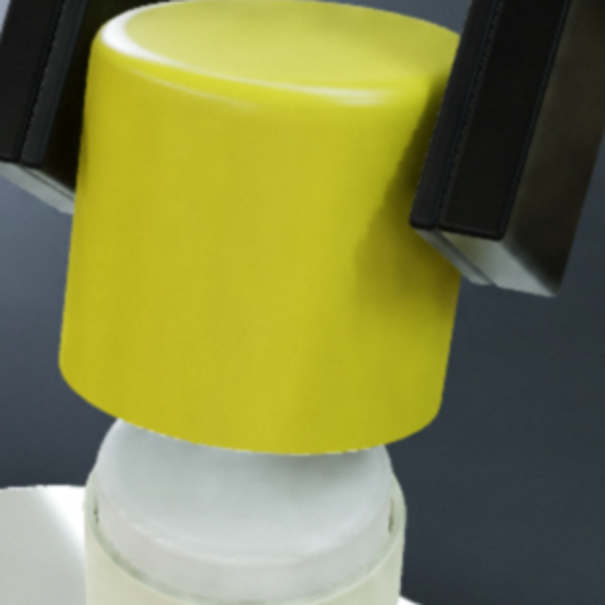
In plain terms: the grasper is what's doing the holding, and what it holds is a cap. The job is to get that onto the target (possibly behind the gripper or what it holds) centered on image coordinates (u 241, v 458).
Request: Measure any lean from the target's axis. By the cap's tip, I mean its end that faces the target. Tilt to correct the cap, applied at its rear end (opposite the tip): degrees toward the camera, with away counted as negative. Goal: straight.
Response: 17°
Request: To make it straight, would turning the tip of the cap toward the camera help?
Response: No
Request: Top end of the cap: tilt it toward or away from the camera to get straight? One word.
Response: toward
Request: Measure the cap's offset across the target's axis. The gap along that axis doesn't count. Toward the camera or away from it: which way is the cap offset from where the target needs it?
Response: Away
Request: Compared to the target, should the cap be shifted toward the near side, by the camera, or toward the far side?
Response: Toward the near side, 2.4 mm.
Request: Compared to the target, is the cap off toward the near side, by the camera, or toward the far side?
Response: Toward the far side, 2.4 mm.
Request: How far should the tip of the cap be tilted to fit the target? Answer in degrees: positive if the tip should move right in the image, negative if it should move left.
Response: +6°
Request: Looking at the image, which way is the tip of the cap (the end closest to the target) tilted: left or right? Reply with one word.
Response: left
